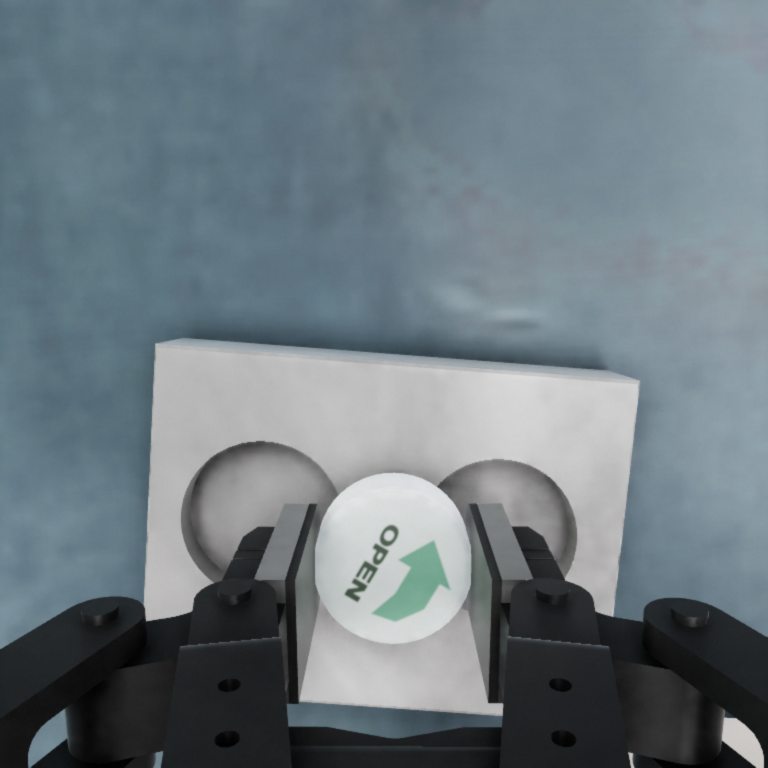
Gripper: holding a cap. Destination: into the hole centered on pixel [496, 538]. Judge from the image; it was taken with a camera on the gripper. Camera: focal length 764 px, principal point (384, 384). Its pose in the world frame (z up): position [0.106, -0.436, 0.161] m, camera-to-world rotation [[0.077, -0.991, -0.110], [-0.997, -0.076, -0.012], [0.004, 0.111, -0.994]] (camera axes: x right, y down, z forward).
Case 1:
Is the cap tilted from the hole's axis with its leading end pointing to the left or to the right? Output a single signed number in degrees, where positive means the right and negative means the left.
0
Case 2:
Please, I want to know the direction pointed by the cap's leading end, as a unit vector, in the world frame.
[-0.02, -0.01, -1.00]
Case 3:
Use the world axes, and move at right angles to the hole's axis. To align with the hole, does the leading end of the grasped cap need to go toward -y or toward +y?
-y
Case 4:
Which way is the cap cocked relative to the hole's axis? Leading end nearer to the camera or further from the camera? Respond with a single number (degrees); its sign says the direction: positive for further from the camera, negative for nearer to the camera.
1
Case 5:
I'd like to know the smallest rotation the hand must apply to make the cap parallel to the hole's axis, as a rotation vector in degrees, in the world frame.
[1, -1, 0]
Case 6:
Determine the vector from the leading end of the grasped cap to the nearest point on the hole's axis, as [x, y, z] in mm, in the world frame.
[2.1, -22.9, 0.0]
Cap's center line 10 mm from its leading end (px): (393, 561)
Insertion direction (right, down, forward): [0.00, -0.11, 0.99]
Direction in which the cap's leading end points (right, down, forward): [0.01, -0.09, 1.00]
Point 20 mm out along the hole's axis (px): (512, 570)
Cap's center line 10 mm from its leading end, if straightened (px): (393, 562)
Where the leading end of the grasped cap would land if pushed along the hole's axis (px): (392, 539)
